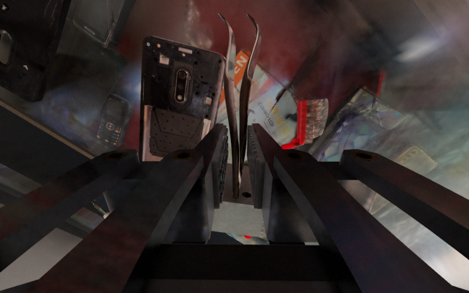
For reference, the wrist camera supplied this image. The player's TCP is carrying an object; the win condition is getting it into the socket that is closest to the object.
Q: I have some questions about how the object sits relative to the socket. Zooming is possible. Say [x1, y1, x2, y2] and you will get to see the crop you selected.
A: [190, 130, 290, 230]
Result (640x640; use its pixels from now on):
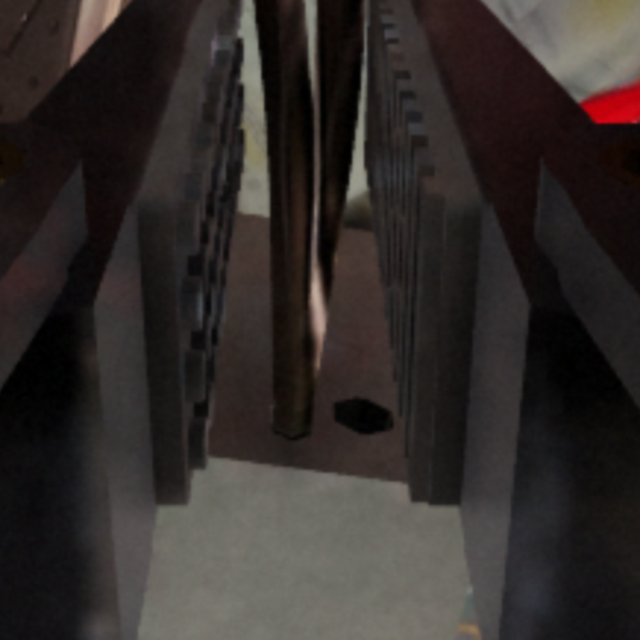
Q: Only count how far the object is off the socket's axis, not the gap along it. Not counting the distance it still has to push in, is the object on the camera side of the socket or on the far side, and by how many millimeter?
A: On the camera side, 7.5 mm.
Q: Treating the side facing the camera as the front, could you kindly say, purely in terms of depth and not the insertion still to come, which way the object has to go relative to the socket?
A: Toward the back
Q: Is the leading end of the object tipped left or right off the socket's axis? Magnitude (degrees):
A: right, 7°
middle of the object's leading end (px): [291, 427]
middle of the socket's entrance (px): [363, 415]
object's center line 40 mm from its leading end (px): [304, 110]
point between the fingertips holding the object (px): [305, 74]
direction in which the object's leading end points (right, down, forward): [-0.03, 0.94, 0.33]
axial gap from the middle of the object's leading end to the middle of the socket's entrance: 1.5 mm
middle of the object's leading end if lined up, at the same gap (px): [365, 405]
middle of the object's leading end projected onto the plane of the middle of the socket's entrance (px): [289, 437]
